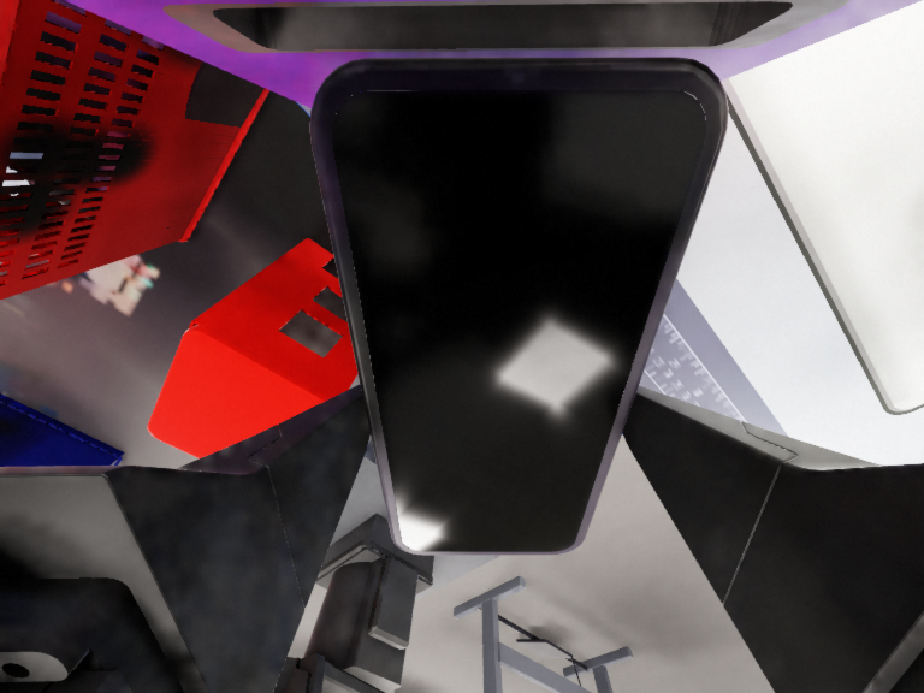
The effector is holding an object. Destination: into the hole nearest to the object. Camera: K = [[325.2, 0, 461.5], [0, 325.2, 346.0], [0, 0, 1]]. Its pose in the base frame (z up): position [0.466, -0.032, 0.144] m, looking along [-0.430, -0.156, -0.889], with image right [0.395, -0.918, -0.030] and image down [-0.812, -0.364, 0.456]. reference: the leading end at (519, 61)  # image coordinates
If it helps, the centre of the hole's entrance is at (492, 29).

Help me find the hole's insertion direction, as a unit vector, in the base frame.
[0.92, 0.39, 0.00]
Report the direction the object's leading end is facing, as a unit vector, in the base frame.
[0.92, 0.39, 0.07]
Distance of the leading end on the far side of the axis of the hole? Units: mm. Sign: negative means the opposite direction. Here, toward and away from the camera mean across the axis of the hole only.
6.1
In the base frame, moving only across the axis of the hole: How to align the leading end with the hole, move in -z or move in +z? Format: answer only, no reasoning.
+z
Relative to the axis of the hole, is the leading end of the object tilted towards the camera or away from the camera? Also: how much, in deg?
towards, 3.8°
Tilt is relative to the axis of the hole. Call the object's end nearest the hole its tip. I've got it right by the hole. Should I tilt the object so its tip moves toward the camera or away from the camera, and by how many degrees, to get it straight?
Tip away from the camera, 3.8°
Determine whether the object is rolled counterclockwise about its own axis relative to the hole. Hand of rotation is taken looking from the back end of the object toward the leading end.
no
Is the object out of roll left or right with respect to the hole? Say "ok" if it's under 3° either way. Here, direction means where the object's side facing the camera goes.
ok
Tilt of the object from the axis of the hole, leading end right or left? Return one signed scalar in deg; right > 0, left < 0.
0.1
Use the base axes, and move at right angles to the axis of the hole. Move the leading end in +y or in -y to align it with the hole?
+y
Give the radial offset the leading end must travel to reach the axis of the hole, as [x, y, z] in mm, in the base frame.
[-2.1, 5.0, 5.7]
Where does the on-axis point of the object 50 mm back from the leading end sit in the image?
(502, 310)
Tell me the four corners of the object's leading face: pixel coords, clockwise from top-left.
(330, 54), (719, 53), (681, 68), (349, 68)
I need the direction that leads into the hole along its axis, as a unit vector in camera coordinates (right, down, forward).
[0.00, -0.89, -0.46]
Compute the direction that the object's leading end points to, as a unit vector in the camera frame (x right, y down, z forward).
[0.00, -0.86, -0.51]
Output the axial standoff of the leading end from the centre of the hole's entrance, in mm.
2.7 mm
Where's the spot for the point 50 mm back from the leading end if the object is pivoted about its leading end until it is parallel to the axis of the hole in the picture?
(503, 315)
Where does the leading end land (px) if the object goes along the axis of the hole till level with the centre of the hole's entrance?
(520, 42)
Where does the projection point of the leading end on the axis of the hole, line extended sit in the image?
(492, 51)
